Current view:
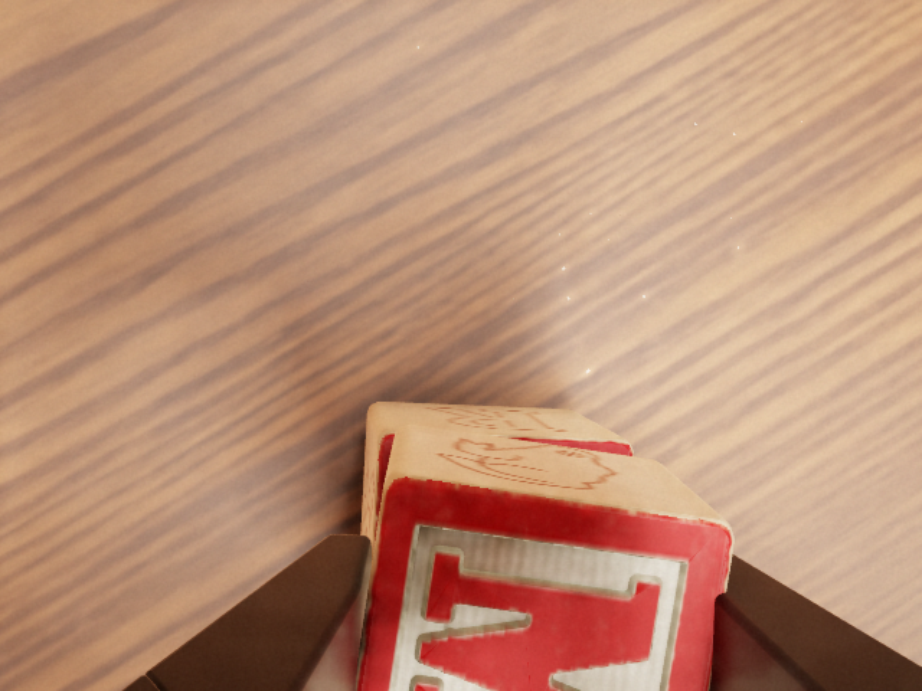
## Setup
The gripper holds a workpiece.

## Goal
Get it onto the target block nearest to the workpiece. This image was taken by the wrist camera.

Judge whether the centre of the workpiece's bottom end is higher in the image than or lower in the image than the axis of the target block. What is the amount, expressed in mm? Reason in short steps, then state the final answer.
Leading end at [510, 573], target block at [501, 564]
Gap along the axis ≈ 4.6 mm
Pushed straight on, it lands at [503, 562]
Its miss has a component of 2.0 px up in the image
Scale that way ≈ 8.56 px/mm
Offset = 2.0 / 8.56 = 0.2 mm
So: 0.2 mm higher

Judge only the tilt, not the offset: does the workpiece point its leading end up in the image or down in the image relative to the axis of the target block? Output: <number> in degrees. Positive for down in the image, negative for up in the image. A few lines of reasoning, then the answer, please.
Leading end at [510, 573]
20 mm back along its center line: [525, 632]
If it were straight, that would be at [547, 630]
The difference has a component of 1.8 px down in the image
At about 10.55 px/mm, that's 1.8 / 10.55 = 0.2 mm
Its tail end leans asin(0.2 / 20) = 1° that way, so its leading end points up in the image
So: -1

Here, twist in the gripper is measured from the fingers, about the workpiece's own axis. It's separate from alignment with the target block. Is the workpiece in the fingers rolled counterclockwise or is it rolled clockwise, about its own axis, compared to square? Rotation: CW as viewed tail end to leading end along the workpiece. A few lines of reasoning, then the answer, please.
Across its leading end, its midline runs from [377, 554] to [643, 591]
Square in the fingers, that would run from [375, 569] to [644, 577]
So it's rolled about 6° clockwise
So: clockwise

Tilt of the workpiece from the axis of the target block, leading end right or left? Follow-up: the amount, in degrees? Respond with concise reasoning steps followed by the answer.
Leading end at [510, 573]
20 mm back along its center line: [525, 632]
If it were straight, that would be at [547, 630]
The difference has a component of 21.0 px left
At about 10.59 px/mm, that's 21.0 / 10.59 = 2.0 mm
Its tail end leans asin(2.0 / 20) = 6° that way, so its leading end points right
So: 6° right

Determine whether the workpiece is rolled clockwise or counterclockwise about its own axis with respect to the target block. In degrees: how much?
5° clockwise
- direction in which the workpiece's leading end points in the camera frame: [-0.03, -0.07, 1.00]
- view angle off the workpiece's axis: 16°
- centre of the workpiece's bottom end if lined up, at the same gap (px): [508, 575]
